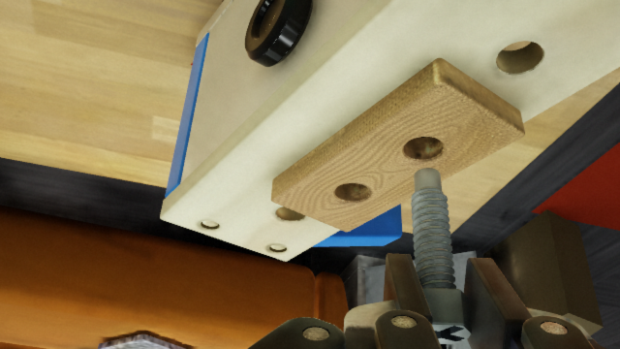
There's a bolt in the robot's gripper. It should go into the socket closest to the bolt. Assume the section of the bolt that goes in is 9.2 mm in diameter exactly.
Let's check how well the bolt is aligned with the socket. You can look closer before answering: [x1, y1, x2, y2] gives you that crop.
[290, 80, 500, 290]
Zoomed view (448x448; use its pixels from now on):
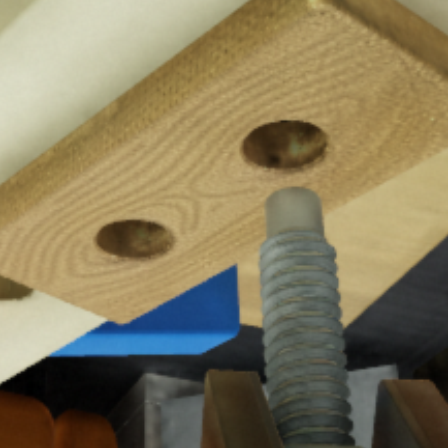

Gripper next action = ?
Shift the bolt 1.8 mm to the far side. Then guide it straight in.
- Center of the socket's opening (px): (285, 147)
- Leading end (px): (292, 200)
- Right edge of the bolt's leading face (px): (321, 198)
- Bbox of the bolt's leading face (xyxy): [264, 184, 321, 215]
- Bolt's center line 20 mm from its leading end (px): (301, 318)
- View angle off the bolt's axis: 56.7°
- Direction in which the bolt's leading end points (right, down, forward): [0.04, -0.83, 0.55]
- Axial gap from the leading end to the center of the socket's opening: 11.2 mm
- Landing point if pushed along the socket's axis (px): (287, 140)
